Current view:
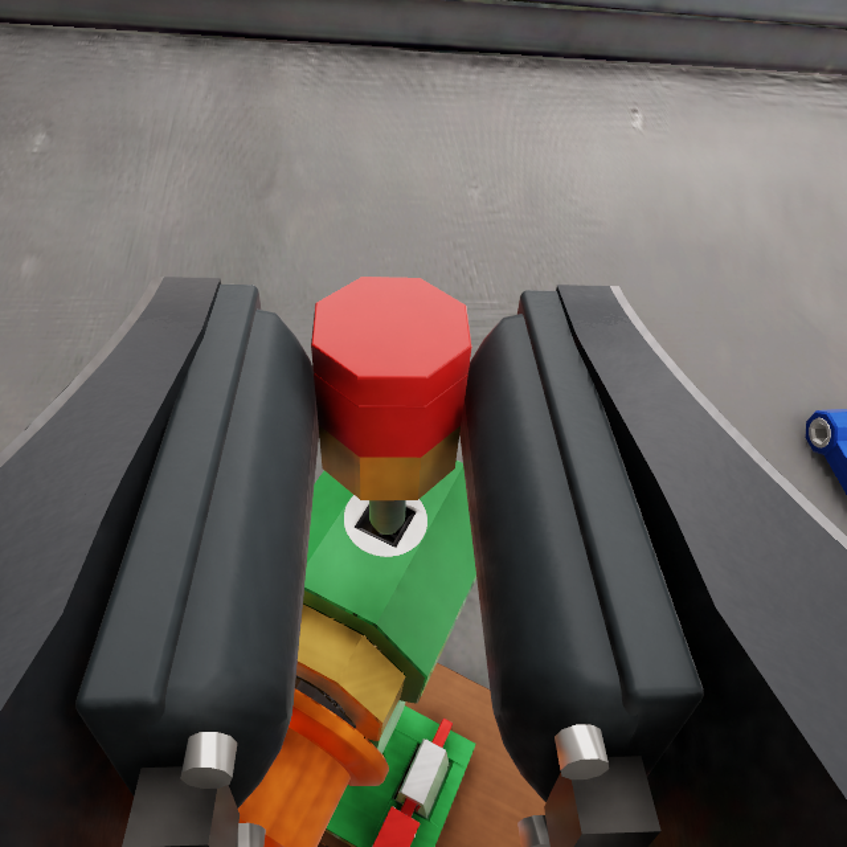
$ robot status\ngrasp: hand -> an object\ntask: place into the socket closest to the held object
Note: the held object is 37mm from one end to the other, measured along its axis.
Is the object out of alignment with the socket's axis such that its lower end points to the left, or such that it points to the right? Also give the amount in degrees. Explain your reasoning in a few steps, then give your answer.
Lower end at (387, 524)
30 mm back along its center line: (390, 372)
If it were straight, that would be at (406, 387)
The difference has a component of 18.0 px to the left
At about 9.18 px/mm, that's 18.0 / 9.18 = 2.0 mm
Its rear end leans asin(2.0 / 30) = 4° that way, so its lower end points to the right
=> Right, 4°
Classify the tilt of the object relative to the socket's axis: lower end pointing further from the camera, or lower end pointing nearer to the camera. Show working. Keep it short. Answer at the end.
Lower end at (387, 524)
30 mm back along its center line: (390, 372)
If it were straight, that would be at (406, 387)
The difference has a component of 13.2 px further from the camera
At about 6.85 px/mm, that's 13.2 / 6.85 = 1.9 mm
Its rear end leans asin(1.9 / 30) = 4° that way, so its lower end points nearer to the camera
=> Nearer
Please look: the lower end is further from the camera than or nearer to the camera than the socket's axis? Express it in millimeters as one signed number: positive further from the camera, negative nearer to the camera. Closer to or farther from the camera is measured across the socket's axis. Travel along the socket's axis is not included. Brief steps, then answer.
Lower end at (387, 524), socket at (386, 518)
Gap along the axis ≈ 7.7 mm
Pushed straight in, it lands at (383, 550)
Its miss has a component of 31.6 px nearer to the camera
Scale that way ≈ 5.78 px/mm
Offset = 31.6 / 5.78 = 5.5 mm
=> -5.5
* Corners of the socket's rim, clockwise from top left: (377, 493), (414, 511), (395, 544), (356, 525)
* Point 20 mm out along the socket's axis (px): (396, 442)
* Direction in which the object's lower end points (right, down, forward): [-0.05, 0.67, 0.74]
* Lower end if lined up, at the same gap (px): (389, 492)
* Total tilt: 5°
